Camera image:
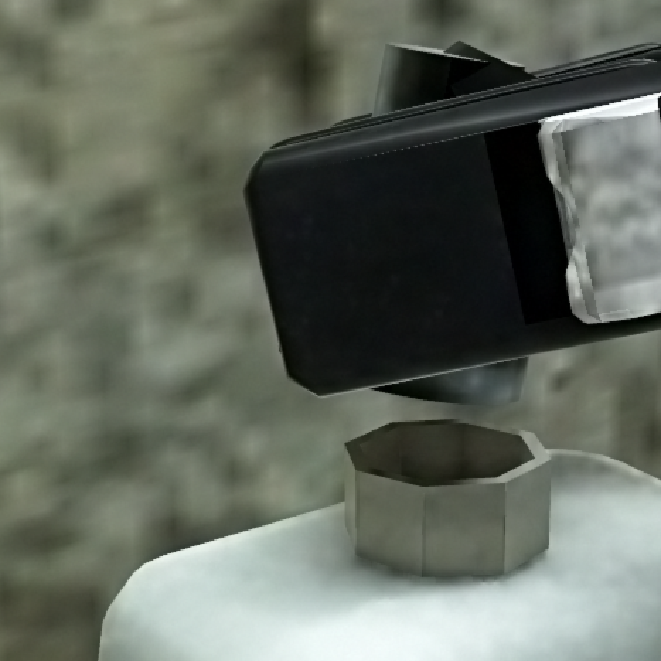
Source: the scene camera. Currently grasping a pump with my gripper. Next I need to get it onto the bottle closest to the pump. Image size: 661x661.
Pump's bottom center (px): (397, 376)
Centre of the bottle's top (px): (446, 451)
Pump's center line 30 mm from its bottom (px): (452, 57)
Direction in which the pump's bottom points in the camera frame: [-0.14, 0.97, 0.21]
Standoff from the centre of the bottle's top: 8 mm
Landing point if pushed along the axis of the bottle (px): (397, 451)
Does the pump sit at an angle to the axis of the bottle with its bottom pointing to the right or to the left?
Left
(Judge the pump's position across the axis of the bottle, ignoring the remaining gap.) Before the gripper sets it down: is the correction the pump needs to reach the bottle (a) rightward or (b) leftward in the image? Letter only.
a
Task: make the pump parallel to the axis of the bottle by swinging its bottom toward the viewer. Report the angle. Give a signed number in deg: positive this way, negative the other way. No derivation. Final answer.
-10
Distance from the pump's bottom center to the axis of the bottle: 5 mm
